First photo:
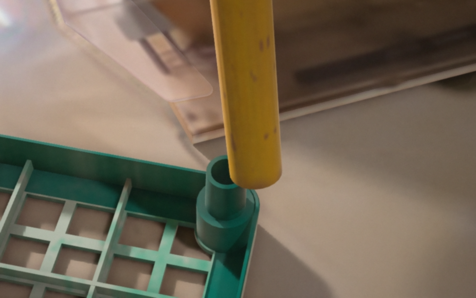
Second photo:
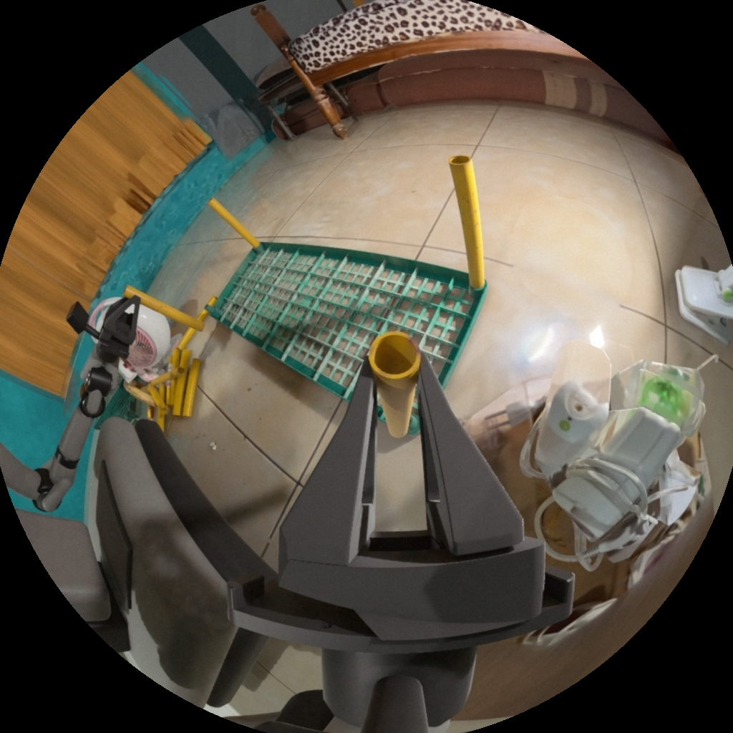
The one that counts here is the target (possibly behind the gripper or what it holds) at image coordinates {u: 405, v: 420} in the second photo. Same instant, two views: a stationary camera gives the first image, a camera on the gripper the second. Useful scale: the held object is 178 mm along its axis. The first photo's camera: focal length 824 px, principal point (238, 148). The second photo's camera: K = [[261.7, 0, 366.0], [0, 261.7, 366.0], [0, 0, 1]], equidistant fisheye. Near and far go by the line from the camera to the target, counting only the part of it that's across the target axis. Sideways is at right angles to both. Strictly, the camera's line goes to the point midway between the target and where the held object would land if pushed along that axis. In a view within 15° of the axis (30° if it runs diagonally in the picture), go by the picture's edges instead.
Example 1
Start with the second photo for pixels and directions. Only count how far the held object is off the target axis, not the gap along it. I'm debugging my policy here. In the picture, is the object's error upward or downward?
Downward
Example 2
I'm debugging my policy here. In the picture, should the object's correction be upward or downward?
Upward
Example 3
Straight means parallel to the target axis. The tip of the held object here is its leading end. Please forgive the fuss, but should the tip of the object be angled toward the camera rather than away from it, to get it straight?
Yes
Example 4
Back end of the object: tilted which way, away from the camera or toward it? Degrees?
Toward the camera, 13°
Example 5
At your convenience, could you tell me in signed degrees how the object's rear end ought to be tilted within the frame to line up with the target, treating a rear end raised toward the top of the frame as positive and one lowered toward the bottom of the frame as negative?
-9°
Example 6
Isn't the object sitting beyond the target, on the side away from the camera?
Yes
